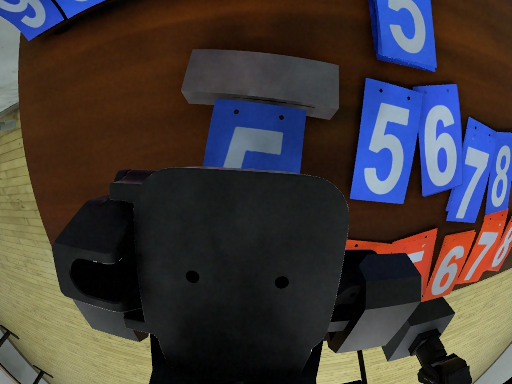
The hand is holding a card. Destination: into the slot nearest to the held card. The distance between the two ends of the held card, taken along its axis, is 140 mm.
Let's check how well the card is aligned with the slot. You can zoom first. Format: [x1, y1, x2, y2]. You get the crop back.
[180, 20, 360, 200]
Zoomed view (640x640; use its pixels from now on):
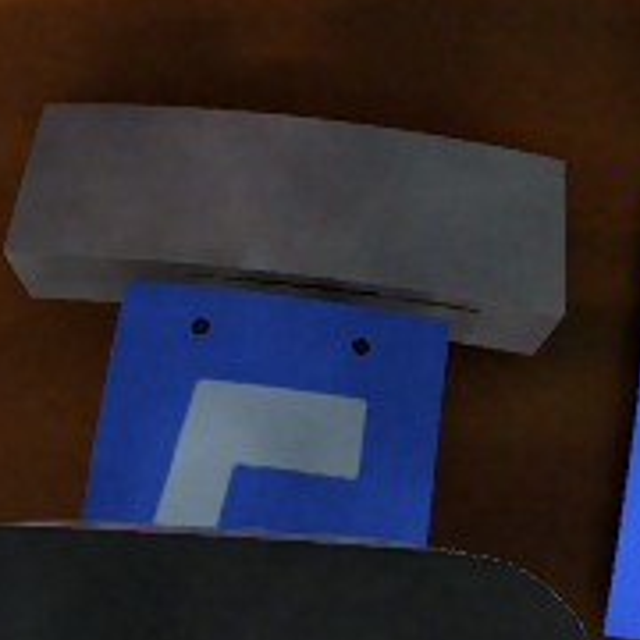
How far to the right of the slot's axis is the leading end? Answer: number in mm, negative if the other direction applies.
-8.1
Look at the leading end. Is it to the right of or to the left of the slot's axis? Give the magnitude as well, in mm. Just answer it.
8.1 mm left
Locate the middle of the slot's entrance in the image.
(321, 287)
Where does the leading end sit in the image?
(286, 292)
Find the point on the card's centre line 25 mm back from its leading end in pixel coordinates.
(274, 388)
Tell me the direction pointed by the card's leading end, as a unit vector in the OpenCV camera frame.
[0.11, -0.99, 0.09]
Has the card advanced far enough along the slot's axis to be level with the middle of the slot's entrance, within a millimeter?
no
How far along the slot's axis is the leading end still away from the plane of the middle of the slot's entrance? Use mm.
4.0 mm
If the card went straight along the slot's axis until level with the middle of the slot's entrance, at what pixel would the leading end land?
(288, 278)
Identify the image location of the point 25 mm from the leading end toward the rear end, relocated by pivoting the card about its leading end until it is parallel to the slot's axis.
(273, 389)
